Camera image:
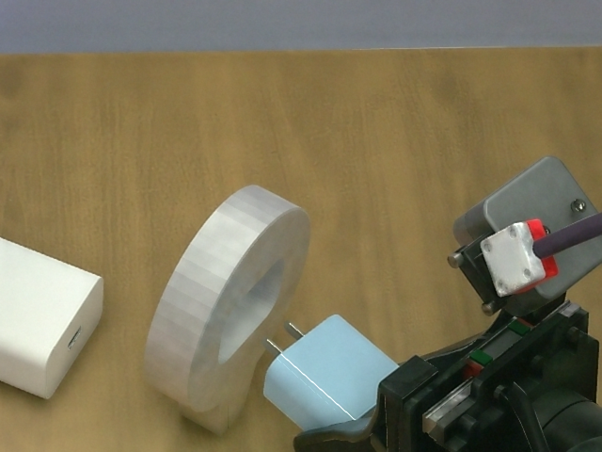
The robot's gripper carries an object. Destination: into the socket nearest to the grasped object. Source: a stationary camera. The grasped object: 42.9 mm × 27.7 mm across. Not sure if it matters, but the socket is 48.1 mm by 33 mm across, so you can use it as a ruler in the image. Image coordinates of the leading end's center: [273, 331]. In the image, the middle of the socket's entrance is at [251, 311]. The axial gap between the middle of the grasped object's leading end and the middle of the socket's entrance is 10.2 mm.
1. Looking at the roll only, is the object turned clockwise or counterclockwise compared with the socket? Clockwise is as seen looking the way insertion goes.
counterclockwise

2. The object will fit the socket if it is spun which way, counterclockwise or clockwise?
clockwise

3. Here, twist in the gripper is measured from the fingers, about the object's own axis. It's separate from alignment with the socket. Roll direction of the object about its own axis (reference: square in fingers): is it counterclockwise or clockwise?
counterclockwise

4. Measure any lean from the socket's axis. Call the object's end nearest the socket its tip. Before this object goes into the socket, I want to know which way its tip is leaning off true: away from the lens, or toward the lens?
Away from the lens

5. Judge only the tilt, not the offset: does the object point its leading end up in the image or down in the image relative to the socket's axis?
up

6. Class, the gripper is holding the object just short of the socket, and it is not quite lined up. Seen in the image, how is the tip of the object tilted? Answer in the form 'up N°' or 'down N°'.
up 12°

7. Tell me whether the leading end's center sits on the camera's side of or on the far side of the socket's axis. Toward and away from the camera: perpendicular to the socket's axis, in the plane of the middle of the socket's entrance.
far side

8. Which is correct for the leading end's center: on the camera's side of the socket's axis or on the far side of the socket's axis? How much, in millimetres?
far side, 7 mm

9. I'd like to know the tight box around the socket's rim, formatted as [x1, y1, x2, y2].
[218, 258, 284, 363]

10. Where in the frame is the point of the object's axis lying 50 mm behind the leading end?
[361, 407]

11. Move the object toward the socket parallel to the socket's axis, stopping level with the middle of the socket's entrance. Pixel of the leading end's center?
[252, 319]
